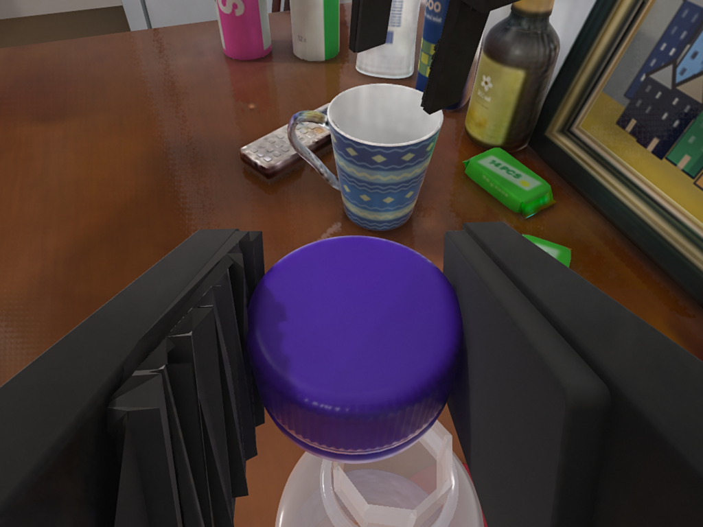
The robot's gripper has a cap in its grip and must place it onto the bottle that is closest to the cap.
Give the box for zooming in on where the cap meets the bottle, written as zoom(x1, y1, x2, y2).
zoom(170, 117, 580, 527)
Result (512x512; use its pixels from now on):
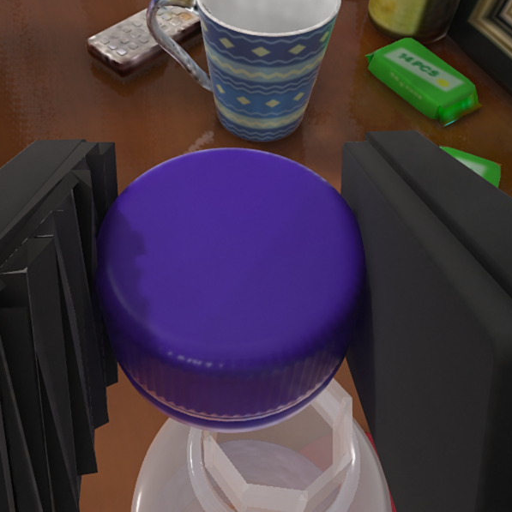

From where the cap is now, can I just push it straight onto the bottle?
Not yet. Shift the cap 9 mm right and 1 mm towards the camera. Then push it straight on.

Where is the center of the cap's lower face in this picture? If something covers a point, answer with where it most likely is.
(229, 315)

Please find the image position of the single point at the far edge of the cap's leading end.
(244, 224)

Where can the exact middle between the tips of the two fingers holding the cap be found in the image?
(228, 242)

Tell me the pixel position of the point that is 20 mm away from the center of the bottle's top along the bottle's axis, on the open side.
(291, 361)

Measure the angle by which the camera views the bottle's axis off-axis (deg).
22°

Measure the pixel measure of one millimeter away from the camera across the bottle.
6.2

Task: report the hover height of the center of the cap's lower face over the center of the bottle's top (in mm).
28 mm

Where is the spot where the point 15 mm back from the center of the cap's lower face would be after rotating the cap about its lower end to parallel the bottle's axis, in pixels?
(232, 246)

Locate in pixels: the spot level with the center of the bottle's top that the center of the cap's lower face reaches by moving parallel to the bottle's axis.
(226, 403)
